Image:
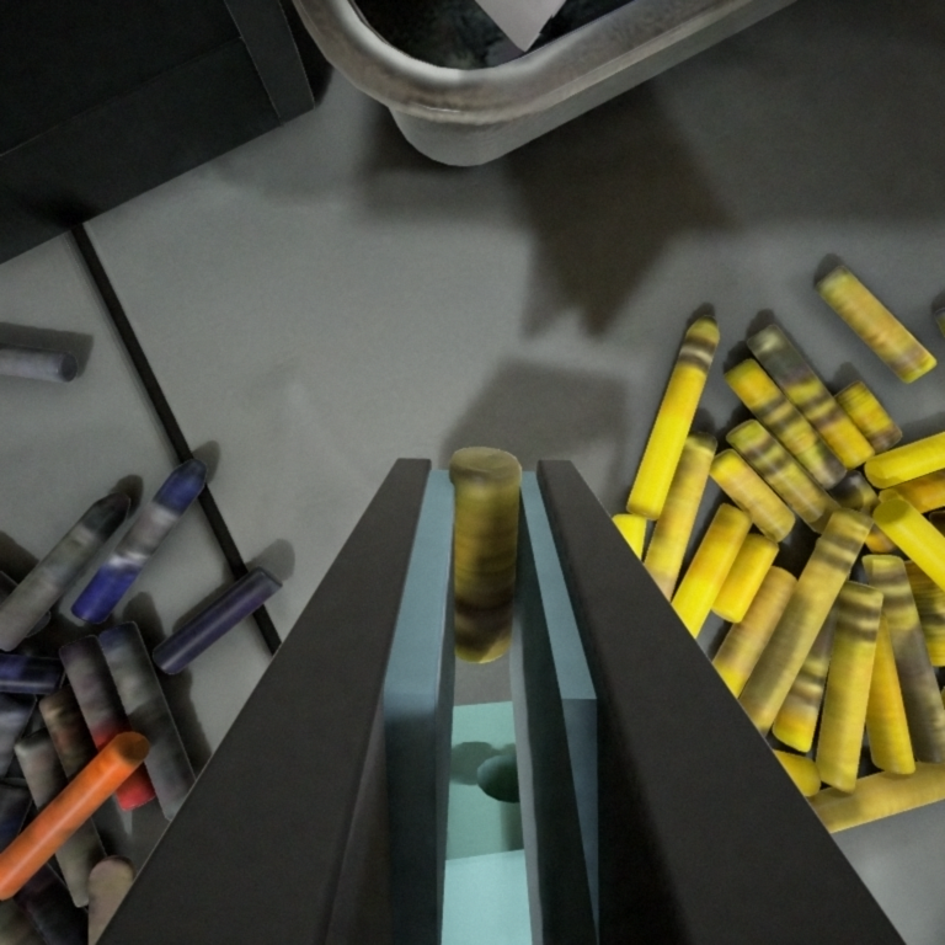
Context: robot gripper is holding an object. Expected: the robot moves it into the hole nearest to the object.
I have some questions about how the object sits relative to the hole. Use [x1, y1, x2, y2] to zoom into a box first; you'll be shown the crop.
[310, 425, 830, 945]
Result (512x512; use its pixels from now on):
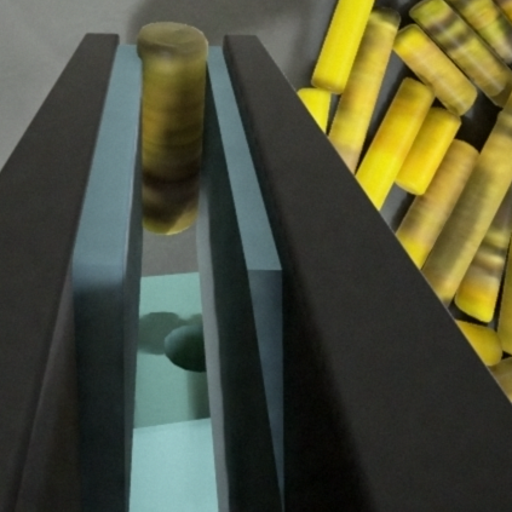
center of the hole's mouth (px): [197, 347]
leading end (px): [167, 220]
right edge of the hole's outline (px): [233, 349]
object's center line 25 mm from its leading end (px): [173, 50]
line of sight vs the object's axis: 48 degrees
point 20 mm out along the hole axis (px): [203, 213]
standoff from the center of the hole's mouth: 19.0 mm
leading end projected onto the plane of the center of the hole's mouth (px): [164, 348]
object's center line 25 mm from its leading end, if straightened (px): [173, 34]

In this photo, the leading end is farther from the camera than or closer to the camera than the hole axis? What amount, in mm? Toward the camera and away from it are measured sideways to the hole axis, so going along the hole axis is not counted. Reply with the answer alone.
closer, 0.6 mm

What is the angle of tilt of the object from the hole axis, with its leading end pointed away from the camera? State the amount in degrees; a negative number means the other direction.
+15

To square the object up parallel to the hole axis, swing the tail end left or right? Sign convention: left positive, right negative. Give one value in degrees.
+1

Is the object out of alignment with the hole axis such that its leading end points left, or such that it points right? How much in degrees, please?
left, 1 degree

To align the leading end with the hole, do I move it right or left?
right
